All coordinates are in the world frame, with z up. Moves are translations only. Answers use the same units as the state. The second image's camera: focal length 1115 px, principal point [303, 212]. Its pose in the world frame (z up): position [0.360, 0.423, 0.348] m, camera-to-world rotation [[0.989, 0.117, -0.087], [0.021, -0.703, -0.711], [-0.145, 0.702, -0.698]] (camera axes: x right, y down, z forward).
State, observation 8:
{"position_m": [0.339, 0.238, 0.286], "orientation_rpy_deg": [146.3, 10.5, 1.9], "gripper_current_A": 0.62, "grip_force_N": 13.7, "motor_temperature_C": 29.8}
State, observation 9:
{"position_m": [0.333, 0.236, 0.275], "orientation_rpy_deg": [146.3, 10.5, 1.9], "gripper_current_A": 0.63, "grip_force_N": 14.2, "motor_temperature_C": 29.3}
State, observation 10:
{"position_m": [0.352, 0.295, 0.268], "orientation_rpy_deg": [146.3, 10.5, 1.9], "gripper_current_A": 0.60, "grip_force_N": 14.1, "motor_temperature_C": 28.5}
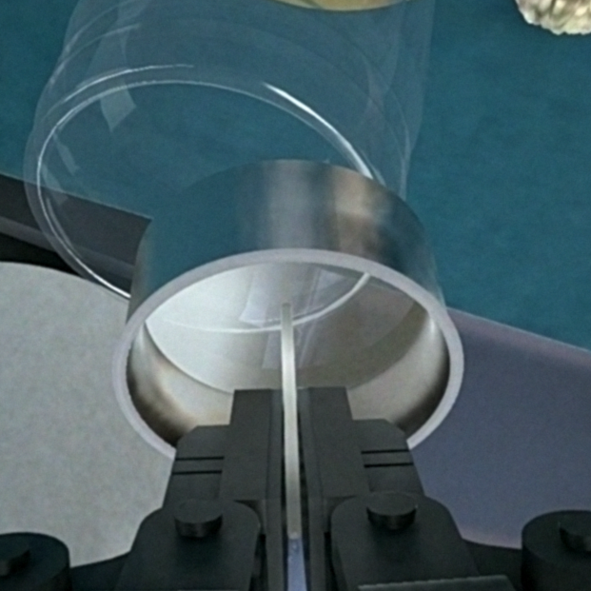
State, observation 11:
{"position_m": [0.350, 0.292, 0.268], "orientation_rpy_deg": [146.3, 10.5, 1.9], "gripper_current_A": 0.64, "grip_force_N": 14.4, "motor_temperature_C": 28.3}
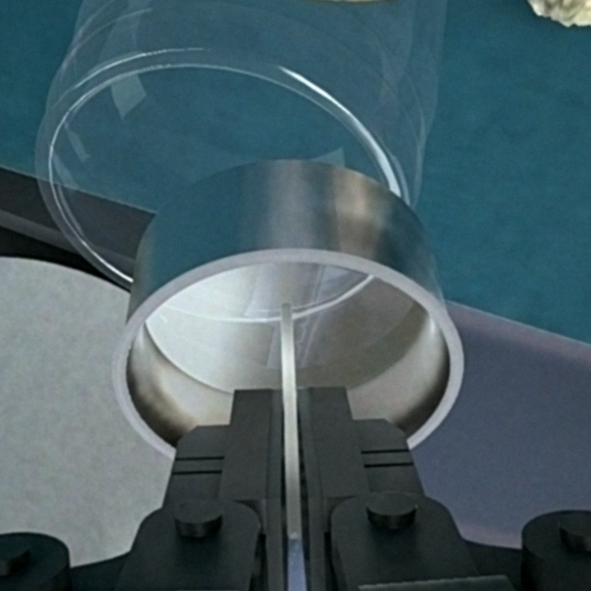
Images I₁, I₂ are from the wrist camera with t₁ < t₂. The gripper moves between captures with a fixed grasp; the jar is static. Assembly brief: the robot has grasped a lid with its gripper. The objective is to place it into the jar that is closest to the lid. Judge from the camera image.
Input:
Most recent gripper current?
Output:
0.64 A
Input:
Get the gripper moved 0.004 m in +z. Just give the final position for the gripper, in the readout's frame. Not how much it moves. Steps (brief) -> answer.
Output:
Now at [0.350, 0.292, 0.268]
Move by [0.000, 0.000, 0.004]
x: 0.350 + 0.000 = 0.350
y: 0.292 + 0.000 = 0.292
z: 0.268 + 0.004 = 0.272
Answer: [0.350, 0.292, 0.272]
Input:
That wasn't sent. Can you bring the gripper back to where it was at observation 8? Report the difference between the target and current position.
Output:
[-0.011, -0.054, 0.018]
